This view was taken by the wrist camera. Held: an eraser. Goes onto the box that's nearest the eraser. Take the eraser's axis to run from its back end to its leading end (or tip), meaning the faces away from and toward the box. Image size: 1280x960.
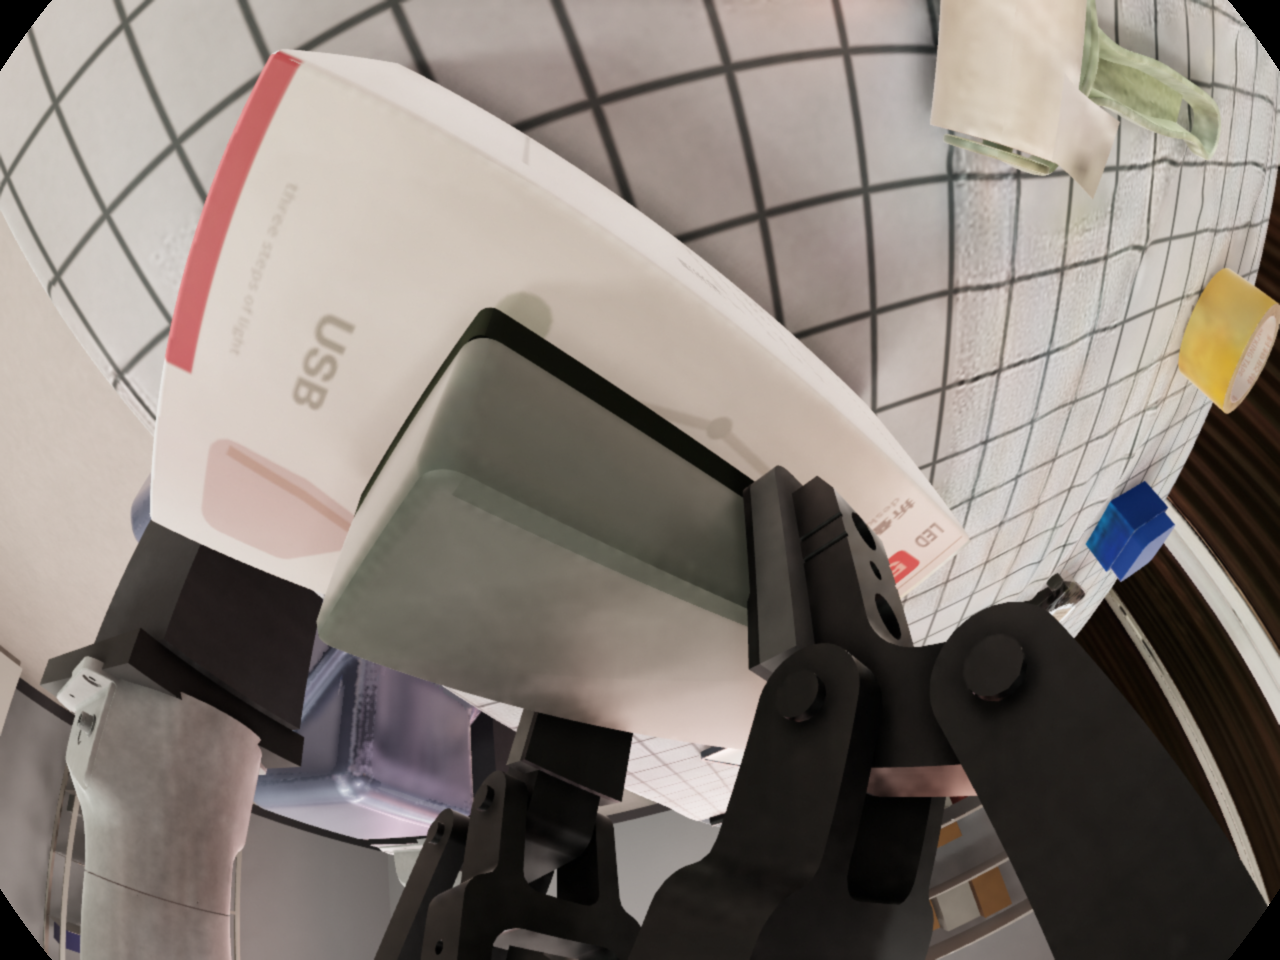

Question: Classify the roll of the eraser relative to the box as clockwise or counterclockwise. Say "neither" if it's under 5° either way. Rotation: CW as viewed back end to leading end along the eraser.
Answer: neither

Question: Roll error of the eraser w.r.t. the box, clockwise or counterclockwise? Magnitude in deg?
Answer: 2° clockwise

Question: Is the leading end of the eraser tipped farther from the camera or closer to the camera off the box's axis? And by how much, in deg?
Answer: 2° closer

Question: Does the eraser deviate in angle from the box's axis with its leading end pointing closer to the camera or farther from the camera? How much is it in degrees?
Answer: 2° closer

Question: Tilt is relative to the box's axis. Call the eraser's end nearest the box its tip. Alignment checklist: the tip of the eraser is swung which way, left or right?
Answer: right

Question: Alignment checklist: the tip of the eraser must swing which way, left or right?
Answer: left

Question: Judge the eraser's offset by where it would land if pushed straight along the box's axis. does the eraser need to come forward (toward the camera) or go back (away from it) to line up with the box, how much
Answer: back, 7.3 mm
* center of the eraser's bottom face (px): [668, 550]
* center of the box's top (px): [637, 551]
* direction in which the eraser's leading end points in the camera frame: [-0.07, -0.72, 0.70]
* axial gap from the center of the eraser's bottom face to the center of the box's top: 7.7 mm
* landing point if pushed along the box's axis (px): [660, 522]
